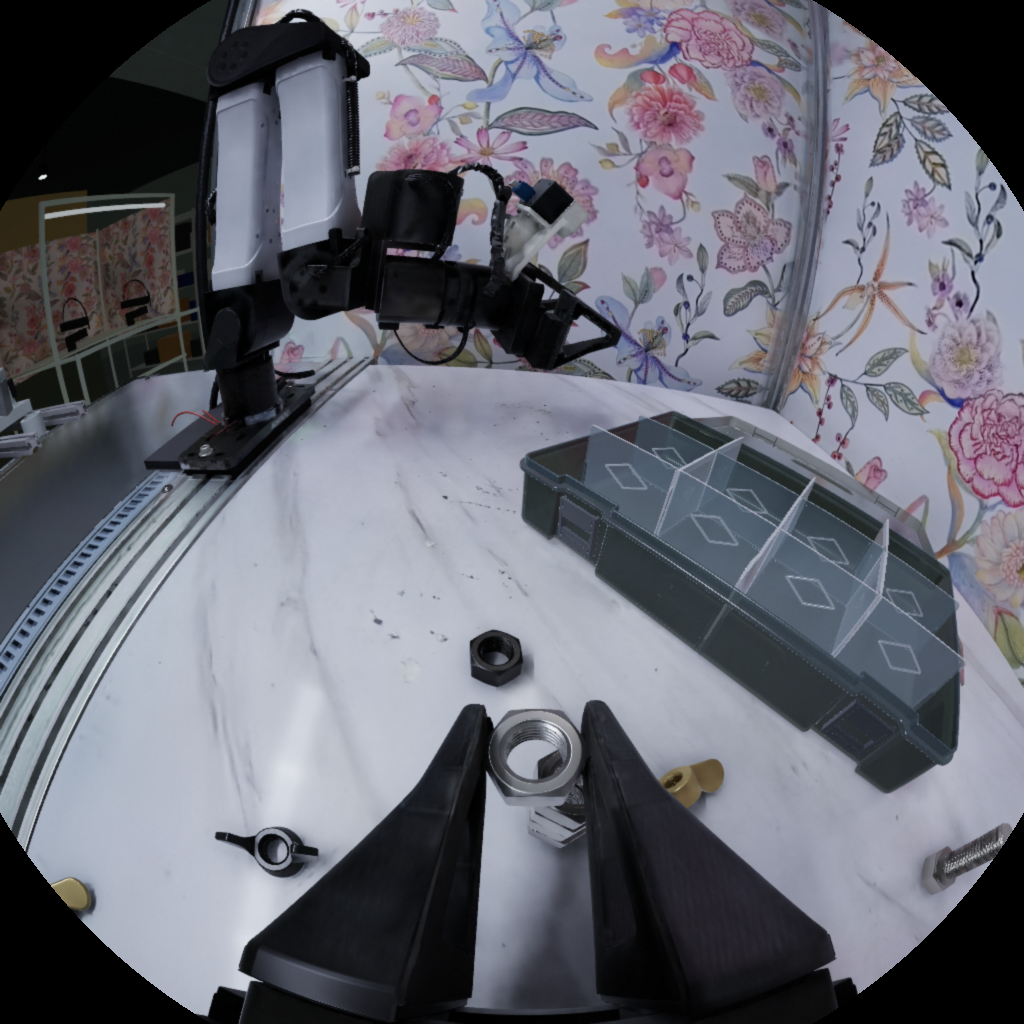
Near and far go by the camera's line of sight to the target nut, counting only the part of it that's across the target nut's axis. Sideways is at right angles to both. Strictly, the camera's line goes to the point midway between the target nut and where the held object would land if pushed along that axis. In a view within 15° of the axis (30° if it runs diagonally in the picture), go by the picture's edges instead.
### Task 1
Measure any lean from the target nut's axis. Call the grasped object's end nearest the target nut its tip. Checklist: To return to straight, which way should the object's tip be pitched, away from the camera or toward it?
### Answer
The tip should be pitched 4° toward the camera.
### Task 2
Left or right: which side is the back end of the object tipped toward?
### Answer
Left
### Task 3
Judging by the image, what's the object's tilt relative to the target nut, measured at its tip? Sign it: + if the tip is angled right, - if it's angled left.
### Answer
5°
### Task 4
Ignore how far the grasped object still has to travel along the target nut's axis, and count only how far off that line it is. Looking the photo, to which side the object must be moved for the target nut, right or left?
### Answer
Right
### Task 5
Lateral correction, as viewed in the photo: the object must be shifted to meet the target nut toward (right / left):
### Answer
Right
